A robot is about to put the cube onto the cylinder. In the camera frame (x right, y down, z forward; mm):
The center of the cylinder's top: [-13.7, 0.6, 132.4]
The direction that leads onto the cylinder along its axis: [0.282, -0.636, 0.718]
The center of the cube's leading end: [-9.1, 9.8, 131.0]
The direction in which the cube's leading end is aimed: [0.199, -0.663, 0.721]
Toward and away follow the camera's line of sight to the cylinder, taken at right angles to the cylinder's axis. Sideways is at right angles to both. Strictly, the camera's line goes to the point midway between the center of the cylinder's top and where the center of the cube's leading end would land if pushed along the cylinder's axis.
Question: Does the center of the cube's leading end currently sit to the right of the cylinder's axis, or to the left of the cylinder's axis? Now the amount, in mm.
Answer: right, 8 mm
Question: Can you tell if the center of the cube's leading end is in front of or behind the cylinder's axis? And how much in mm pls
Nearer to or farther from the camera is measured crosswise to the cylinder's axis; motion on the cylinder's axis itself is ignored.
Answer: behind, 3 mm
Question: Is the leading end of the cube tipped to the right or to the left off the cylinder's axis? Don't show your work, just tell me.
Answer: left
